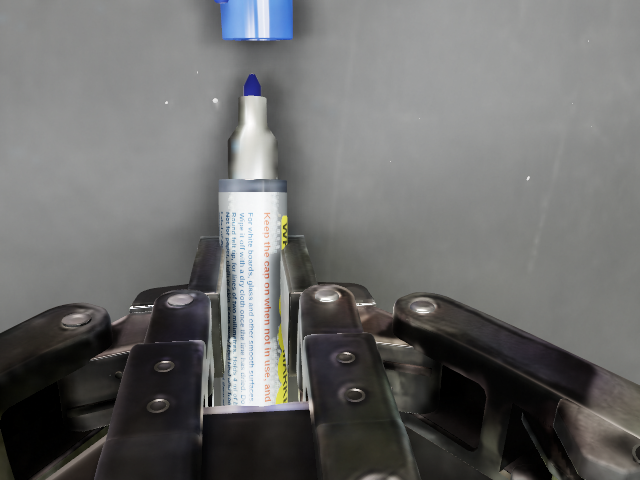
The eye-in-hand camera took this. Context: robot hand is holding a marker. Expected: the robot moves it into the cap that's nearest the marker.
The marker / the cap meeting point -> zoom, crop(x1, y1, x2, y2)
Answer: crop(160, 0, 330, 170)
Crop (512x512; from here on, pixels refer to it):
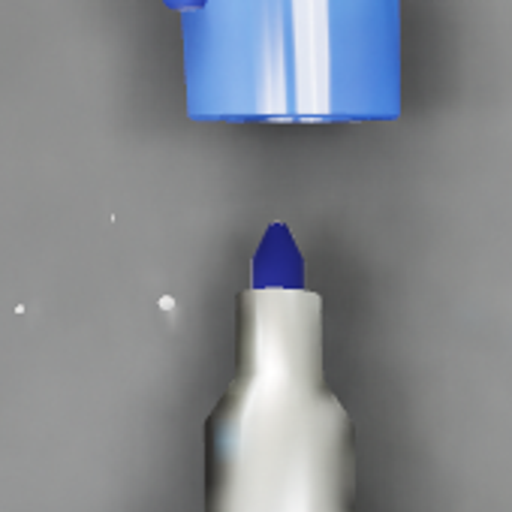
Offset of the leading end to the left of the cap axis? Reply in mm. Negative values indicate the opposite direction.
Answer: +2
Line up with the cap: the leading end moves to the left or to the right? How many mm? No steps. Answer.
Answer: 2 mm right
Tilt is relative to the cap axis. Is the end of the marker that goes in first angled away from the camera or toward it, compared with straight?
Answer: away
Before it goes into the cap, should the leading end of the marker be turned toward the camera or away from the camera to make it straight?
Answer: toward
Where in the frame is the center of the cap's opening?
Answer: [294, 119]
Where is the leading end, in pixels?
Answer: [277, 221]
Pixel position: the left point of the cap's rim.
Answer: [214, 120]
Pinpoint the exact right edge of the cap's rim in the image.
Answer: [374, 119]
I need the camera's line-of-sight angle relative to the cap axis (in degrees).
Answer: 89
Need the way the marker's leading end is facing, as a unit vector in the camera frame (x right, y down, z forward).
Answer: [0.00, -1.00, -0.07]
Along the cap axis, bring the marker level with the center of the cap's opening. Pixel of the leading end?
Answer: [273, 120]
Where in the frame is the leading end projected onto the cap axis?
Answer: [298, 222]
